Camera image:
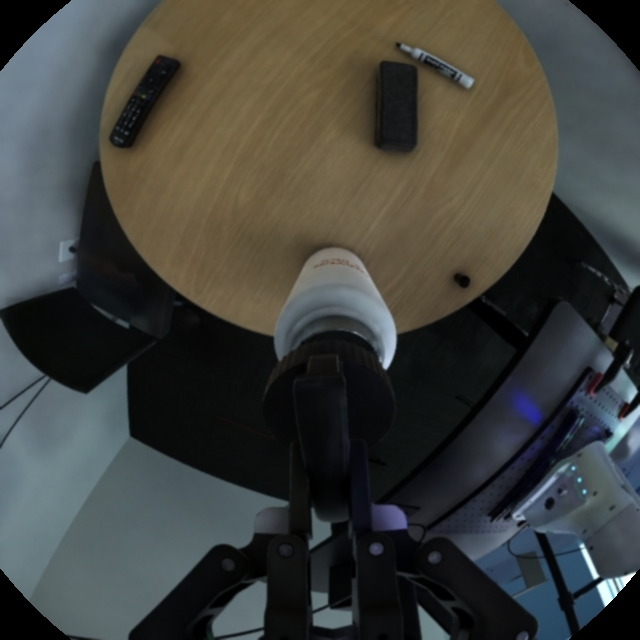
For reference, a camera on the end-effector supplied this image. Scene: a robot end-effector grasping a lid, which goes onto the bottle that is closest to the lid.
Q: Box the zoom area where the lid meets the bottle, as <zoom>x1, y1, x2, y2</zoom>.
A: <zoom>200, 290, 440, 530</zoom>
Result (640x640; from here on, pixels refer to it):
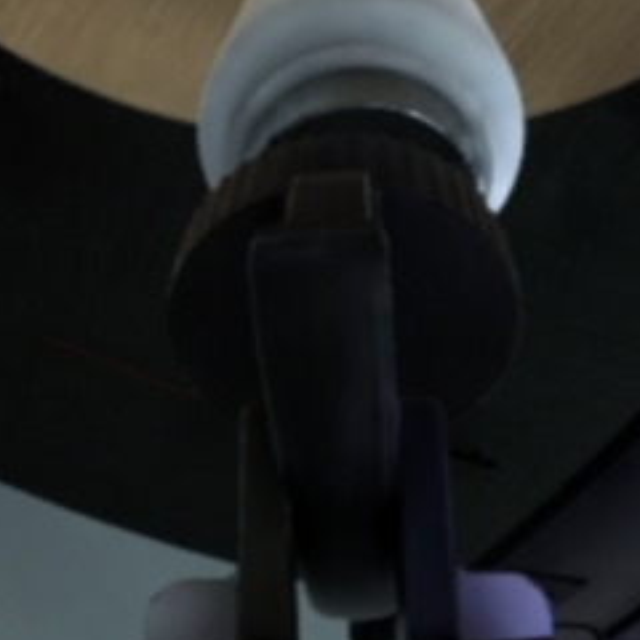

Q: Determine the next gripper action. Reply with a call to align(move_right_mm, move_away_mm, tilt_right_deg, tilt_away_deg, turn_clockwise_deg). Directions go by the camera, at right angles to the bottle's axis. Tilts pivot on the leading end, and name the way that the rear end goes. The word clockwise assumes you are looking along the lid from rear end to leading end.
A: align(3.9, -3.6, -1, 1, 0)

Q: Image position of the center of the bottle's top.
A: [362, 213]

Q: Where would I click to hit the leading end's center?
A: [344, 277]

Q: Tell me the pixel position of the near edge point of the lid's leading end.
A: [343, 130]

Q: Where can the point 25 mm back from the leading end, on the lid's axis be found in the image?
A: [345, 356]

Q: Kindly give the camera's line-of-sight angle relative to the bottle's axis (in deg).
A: 32 deg

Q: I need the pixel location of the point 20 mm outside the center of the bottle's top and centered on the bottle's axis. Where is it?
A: [363, 264]

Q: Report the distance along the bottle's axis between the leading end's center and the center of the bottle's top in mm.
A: 19.6 mm

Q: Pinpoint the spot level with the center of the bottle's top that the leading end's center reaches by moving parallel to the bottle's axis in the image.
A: [345, 226]
